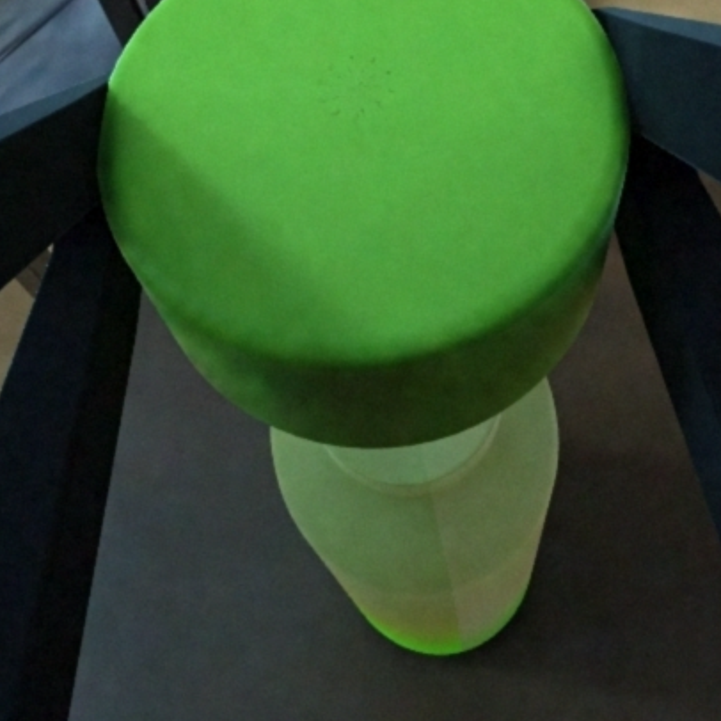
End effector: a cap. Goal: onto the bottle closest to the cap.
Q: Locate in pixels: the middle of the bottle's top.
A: (402, 372)
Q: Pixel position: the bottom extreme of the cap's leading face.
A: (379, 452)
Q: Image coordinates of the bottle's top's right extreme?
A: (502, 369)
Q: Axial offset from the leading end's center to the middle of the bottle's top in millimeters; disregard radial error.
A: 106.4 mm
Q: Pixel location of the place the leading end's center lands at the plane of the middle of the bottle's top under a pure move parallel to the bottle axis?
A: (421, 446)
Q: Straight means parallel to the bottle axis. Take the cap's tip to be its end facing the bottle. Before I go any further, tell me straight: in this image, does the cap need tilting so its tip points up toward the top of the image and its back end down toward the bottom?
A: Yes
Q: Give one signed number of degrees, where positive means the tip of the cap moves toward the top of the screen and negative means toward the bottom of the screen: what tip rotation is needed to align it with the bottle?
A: 3
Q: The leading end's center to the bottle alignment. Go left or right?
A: left
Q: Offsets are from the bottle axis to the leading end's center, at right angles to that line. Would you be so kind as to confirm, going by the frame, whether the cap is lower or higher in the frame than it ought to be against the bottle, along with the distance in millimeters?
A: Lower, 13.9 mm
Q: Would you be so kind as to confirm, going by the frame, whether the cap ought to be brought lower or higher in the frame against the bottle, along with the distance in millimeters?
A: Higher, 13.9 mm
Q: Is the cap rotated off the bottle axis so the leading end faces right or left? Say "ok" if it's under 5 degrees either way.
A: ok
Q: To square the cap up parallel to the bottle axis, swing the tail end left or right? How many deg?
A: 0 degrees
